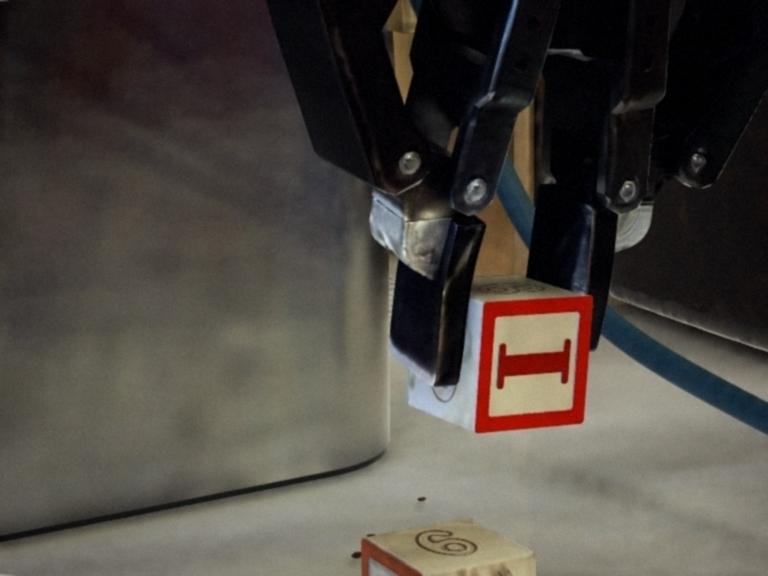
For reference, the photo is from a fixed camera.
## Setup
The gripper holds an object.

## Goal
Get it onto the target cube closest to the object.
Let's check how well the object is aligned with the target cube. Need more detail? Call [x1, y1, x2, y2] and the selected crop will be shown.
[270, 116, 730, 576]
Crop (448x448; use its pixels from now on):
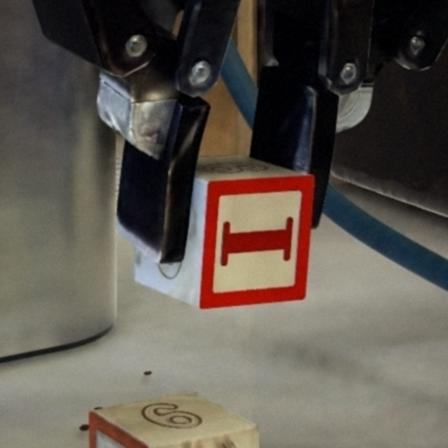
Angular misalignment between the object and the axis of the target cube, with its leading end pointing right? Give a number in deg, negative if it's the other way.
-2.8
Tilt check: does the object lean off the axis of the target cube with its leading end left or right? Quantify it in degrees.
left, 2.8 degrees
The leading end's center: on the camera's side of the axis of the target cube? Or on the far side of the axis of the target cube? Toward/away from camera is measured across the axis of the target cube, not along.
camera's side
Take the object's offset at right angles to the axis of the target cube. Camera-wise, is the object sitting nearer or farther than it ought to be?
nearer
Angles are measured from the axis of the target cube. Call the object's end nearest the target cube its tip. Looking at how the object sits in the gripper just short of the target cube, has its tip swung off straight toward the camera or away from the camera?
Its tip has swung 3.6° toward the camera.
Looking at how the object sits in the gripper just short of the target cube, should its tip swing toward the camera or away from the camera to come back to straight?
Its tip should swing 3.6° away from the camera.
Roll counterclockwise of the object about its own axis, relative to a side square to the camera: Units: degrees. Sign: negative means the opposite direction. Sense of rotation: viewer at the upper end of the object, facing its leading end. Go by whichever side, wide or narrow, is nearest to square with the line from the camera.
33.0
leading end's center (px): (217, 290)
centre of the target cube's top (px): (173, 417)
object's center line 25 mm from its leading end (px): (223, 186)
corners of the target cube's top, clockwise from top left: (87, 409), (195, 390), (260, 425), (148, 447)
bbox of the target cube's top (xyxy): [87, 390, 260, 447]
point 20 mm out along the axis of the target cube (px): (173, 337)
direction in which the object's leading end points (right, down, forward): [-0.05, 0.98, 0.17]
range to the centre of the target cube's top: 58.3 cm
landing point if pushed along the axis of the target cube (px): (217, 424)
